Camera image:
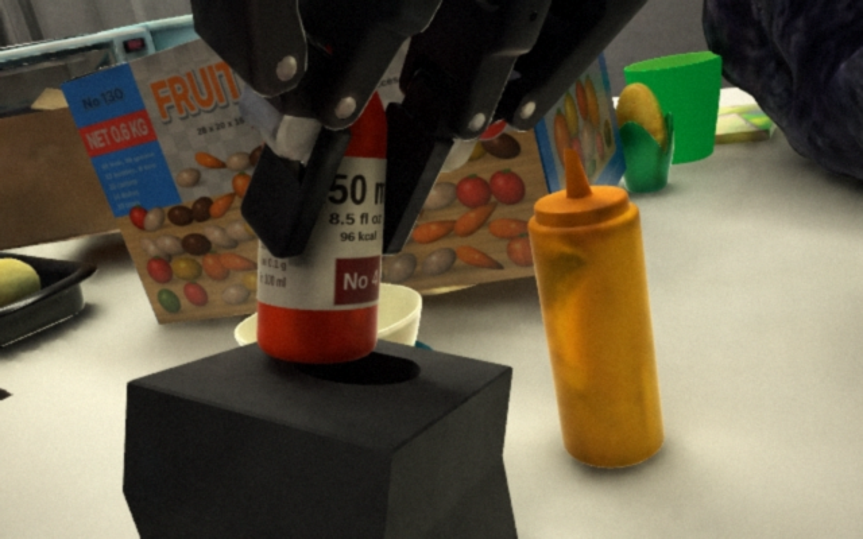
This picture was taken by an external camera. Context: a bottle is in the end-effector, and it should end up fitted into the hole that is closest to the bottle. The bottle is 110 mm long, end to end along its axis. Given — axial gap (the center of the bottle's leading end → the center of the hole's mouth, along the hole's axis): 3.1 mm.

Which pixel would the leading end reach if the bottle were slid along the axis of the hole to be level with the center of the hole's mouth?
x=316, y=362
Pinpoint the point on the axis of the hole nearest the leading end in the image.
x=358, y=353
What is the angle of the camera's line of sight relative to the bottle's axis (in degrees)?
76°
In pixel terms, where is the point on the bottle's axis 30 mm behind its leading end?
x=320, y=243
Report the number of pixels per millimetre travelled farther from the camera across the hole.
1.0
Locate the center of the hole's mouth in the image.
x=357, y=364
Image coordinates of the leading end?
x=317, y=351
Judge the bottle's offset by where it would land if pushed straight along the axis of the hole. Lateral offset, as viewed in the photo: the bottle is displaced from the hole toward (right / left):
Left
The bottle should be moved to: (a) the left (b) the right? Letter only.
b
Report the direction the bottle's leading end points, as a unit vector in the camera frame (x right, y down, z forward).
[-0.05, 0.99, 0.13]
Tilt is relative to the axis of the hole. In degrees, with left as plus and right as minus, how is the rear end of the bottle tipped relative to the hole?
+3°
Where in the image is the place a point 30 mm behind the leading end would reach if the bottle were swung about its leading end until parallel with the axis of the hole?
x=325, y=243
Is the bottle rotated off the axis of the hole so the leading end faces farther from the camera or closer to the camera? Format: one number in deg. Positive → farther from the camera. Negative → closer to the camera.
-1
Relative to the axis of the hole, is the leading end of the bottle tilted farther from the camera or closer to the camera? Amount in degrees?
Closer, 1°
